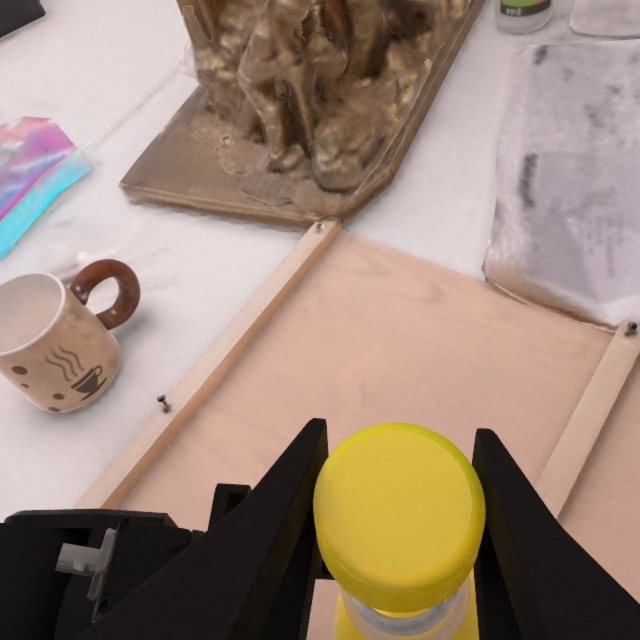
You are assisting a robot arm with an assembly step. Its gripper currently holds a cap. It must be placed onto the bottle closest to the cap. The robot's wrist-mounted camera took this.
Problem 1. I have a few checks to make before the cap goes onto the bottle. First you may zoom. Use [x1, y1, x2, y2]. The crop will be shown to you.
[200, 320, 520, 640]
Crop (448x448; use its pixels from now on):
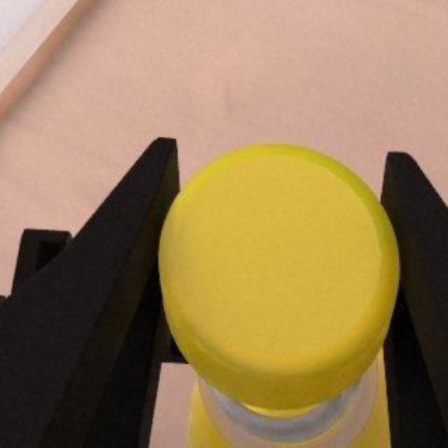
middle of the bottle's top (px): x=277, y=345
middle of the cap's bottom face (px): x=275, y=289
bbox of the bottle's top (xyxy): [203, 270, 354, 428]
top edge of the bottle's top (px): x=271, y=268
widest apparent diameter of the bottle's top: 159 px
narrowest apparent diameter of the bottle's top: 151 px
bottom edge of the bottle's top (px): x=283, y=430
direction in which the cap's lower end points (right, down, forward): [0.09, 0.56, 0.83]

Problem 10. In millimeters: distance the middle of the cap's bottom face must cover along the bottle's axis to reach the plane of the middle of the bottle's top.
Hard to tell when looking along the axis: about 22 to 39 mm. A look from the side would help.
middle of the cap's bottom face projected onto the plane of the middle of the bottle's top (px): x=293, y=341

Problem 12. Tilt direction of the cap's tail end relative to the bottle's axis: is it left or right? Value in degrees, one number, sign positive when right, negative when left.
7

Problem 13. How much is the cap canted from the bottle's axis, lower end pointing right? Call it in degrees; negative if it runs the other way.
-7

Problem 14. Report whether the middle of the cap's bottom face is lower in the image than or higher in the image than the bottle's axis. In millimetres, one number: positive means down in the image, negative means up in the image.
-0.5
